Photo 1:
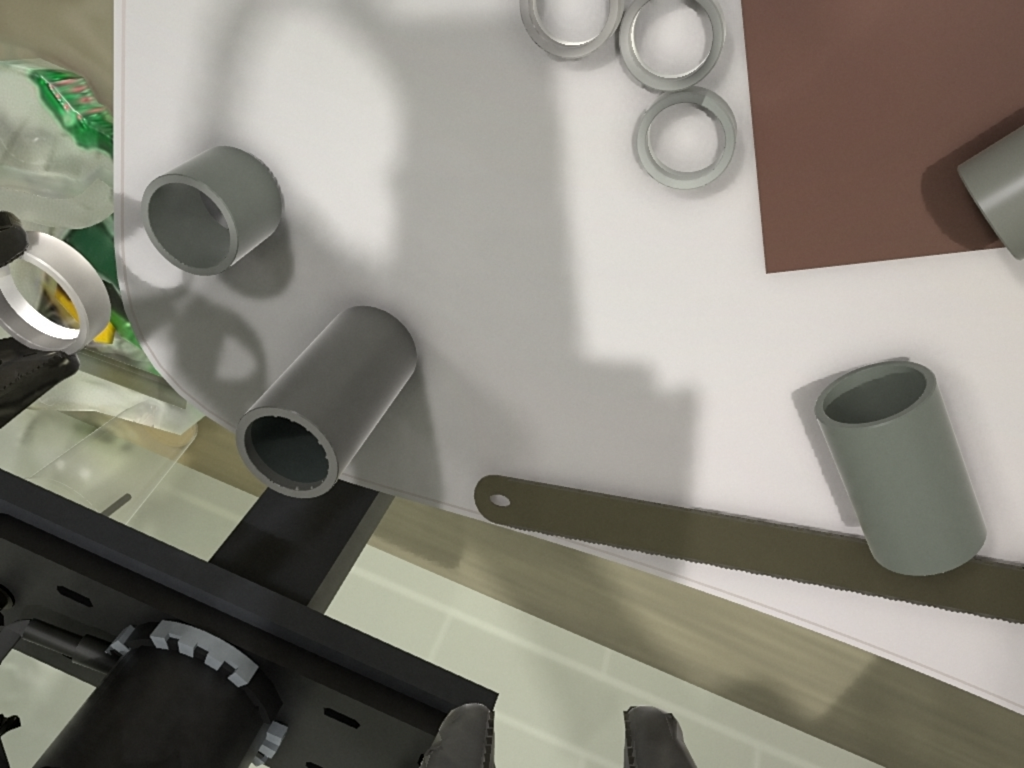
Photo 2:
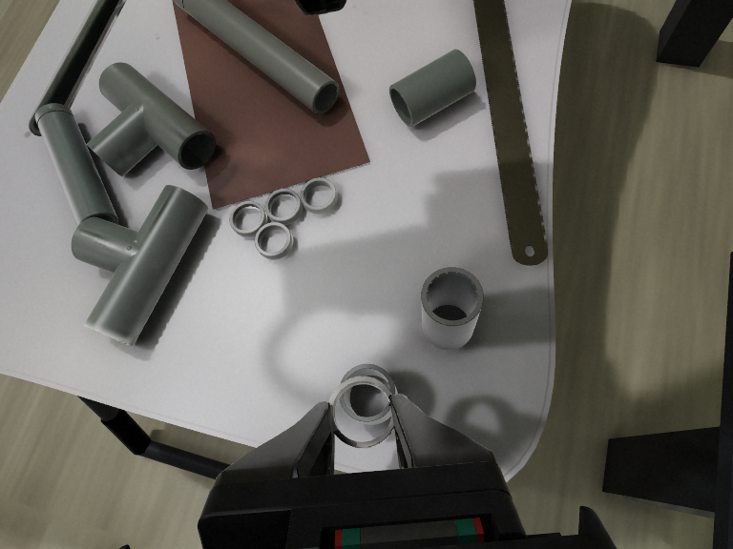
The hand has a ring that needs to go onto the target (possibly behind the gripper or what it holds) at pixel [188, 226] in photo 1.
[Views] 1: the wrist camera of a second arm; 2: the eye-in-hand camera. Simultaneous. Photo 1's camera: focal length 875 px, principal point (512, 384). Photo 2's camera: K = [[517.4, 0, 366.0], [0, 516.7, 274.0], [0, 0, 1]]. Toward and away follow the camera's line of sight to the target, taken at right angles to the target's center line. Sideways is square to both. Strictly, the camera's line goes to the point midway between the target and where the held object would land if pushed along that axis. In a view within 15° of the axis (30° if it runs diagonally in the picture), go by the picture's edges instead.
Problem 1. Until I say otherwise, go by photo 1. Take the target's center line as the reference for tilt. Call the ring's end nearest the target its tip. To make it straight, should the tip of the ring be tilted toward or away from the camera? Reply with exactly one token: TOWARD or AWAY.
AWAY
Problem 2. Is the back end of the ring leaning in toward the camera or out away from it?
away
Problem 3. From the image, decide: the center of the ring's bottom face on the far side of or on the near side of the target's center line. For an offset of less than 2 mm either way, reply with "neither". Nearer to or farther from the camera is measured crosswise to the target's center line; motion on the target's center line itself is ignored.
far side
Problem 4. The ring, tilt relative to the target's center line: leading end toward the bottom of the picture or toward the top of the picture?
up
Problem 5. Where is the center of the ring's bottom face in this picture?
(56, 285)
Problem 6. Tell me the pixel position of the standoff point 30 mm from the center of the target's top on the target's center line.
(107, 280)
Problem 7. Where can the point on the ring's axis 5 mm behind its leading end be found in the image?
(40, 297)
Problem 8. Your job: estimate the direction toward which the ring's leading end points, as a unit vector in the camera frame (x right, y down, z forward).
[0.27, -0.58, 0.77]
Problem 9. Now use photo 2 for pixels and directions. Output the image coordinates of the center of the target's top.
(366, 392)
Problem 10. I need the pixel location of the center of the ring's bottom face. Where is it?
(363, 412)
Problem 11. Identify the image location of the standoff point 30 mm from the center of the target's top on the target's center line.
(358, 383)
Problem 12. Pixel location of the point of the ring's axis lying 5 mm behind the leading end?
(362, 411)
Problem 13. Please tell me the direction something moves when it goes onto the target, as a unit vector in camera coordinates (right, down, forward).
[0.11, 0.34, 0.94]
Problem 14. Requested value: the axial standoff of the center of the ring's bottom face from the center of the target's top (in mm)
32.0 mm
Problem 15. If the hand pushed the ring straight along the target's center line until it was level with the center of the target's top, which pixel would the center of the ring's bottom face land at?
(371, 419)
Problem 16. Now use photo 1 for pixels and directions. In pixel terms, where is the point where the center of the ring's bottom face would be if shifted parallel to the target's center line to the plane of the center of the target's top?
(147, 228)
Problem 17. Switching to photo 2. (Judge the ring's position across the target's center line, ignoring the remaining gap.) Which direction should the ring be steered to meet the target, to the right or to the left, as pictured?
It should be steered to the left.
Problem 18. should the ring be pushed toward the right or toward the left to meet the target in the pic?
toward the left
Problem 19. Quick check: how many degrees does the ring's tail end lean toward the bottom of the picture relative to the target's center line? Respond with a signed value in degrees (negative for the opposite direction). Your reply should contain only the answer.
0
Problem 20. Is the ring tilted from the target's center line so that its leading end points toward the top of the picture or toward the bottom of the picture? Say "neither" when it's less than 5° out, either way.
neither
